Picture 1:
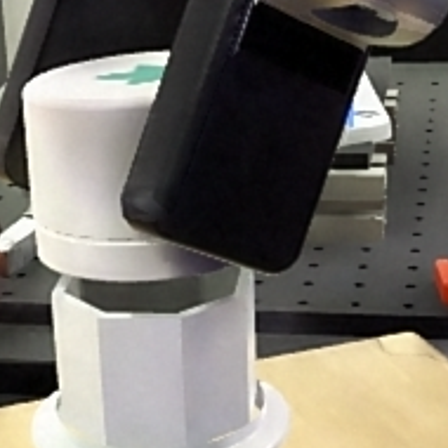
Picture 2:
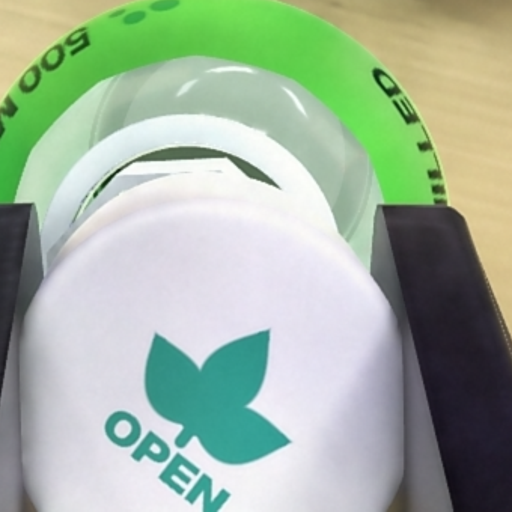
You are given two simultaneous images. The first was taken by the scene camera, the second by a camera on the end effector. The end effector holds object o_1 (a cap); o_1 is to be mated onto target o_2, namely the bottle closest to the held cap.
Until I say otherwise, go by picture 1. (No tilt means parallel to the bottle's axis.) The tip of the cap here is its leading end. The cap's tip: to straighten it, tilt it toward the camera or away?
Away, by 3°.
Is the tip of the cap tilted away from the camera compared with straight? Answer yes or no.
no
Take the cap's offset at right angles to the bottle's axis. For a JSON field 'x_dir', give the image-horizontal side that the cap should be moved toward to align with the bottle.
left
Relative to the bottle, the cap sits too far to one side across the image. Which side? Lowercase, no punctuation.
right
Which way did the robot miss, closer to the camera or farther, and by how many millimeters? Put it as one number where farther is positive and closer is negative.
+4 mm
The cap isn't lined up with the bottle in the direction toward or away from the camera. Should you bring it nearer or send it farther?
Nearer
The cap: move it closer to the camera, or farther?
Closer
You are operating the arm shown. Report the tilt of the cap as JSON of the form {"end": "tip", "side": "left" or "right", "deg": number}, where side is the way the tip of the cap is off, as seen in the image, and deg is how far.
{"end": "tip", "side": "right", "deg": 2}
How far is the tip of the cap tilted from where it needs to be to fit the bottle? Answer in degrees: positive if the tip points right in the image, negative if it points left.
+2°
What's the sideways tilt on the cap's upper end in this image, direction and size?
Left, 2°
